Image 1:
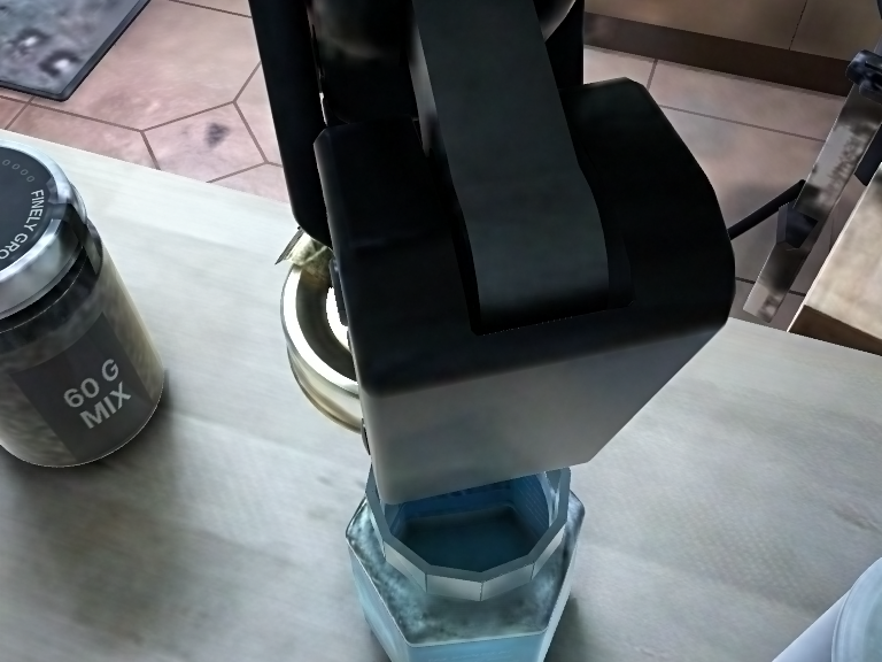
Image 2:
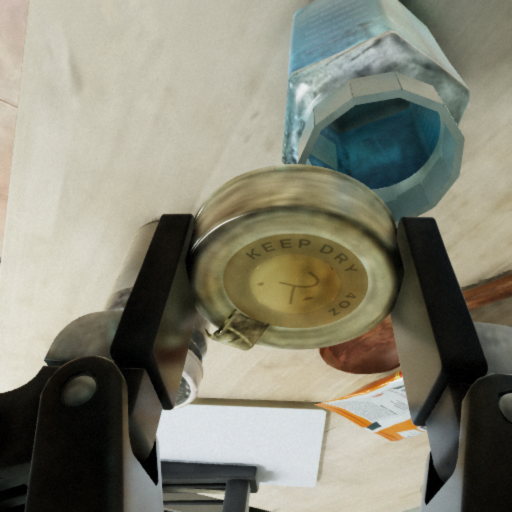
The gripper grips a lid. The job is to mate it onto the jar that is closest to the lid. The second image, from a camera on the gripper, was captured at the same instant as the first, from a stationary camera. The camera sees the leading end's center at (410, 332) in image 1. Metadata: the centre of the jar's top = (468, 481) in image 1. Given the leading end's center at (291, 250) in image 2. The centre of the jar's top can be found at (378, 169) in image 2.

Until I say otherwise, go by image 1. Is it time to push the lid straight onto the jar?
Not yet. Move the lid 12 mm right and 21 mm to the near side. Then guide it straight on.
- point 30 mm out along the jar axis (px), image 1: (472, 408)
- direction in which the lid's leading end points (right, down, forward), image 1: [0.02, 0.56, 0.83]
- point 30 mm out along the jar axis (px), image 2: (397, 245)
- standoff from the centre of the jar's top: 24 mm
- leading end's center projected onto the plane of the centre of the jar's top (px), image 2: (293, 191)
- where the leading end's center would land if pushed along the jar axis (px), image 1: (413, 395)
